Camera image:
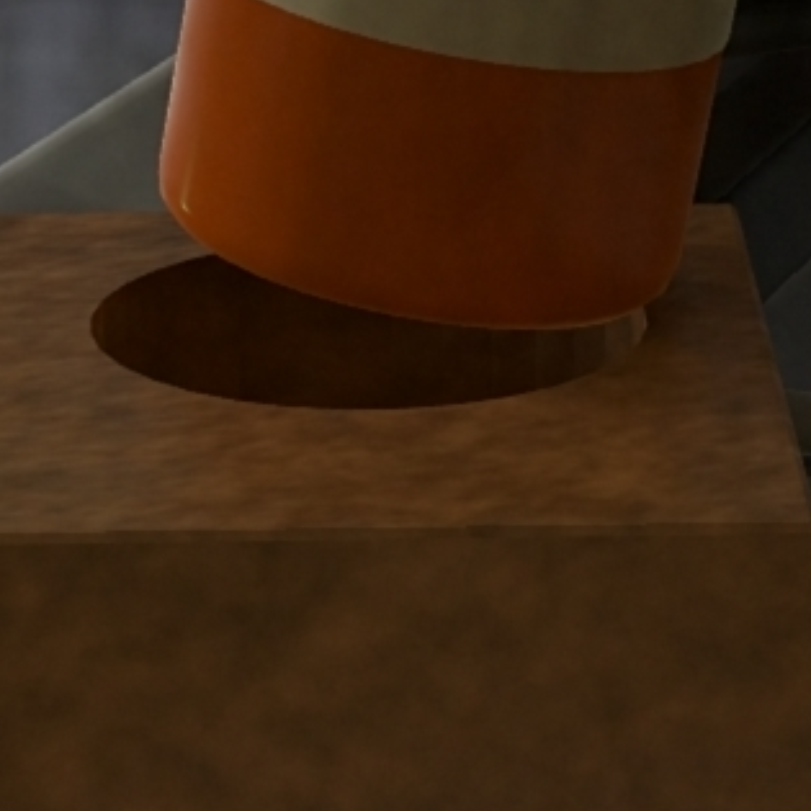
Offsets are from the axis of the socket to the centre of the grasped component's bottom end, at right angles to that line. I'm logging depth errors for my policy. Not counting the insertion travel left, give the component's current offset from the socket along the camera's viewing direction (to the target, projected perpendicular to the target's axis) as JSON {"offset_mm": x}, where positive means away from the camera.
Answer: {"offset_mm": 8}

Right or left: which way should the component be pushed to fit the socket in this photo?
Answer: It should be pushed to the left.

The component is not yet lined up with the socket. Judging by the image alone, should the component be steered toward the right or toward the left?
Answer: Toward the left

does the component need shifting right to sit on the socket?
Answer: no

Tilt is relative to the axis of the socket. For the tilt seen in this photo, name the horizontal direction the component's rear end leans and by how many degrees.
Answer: Right, 10°

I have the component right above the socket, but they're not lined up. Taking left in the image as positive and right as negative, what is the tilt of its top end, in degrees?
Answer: -10°

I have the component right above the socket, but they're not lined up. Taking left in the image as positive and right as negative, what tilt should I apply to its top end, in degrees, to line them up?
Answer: 10°
